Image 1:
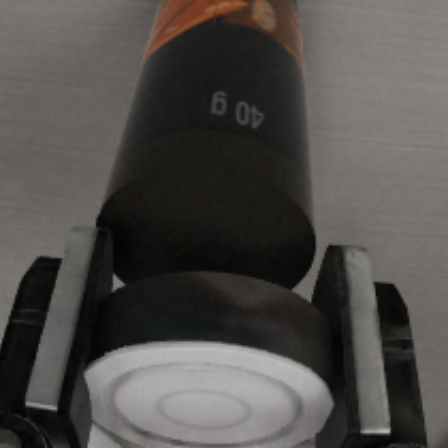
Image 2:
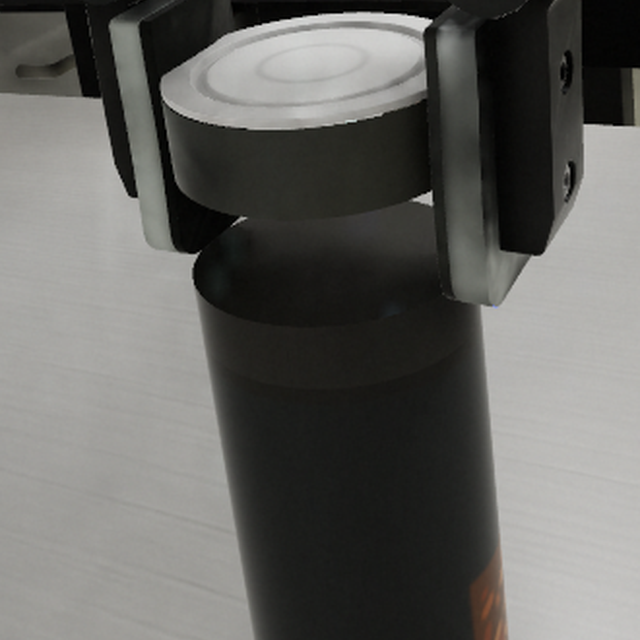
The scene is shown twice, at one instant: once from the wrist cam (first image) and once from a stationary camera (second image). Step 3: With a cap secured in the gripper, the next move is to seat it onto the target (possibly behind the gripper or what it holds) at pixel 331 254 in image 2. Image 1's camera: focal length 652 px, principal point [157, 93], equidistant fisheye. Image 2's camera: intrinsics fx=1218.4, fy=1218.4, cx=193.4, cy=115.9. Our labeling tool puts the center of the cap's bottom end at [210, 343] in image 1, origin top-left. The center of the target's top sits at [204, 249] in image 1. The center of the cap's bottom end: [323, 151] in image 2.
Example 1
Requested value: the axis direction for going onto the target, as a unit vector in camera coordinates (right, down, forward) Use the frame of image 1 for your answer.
[0.14, -0.59, 0.80]

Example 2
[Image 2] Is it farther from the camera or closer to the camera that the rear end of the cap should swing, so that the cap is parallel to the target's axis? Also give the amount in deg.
1 degree farther

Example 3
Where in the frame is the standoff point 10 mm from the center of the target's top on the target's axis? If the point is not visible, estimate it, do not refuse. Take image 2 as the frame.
[323, 190]

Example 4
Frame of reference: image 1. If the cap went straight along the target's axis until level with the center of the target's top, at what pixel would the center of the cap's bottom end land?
[218, 263]

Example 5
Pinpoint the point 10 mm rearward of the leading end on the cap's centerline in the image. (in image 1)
[205, 395]

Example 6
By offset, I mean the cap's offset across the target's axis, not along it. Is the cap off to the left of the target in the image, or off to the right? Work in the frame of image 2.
It's off to the right.

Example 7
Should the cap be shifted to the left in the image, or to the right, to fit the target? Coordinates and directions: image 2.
It should be shifted to the left.

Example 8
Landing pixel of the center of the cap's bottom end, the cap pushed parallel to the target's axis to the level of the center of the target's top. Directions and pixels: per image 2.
[338, 268]

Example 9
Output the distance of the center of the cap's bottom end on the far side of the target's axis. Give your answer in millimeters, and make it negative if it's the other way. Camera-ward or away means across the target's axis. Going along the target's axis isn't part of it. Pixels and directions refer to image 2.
-4.6

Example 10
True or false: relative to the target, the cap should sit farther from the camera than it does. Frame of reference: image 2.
True

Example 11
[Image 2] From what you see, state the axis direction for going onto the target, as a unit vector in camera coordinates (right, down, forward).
[0.15, 0.93, 0.33]

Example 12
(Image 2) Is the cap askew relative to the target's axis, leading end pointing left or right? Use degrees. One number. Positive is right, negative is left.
0

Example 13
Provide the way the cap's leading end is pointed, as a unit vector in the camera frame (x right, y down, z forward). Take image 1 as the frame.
[0.12, -0.60, 0.79]

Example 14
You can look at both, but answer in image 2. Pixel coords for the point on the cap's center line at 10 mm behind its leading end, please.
[314, 82]
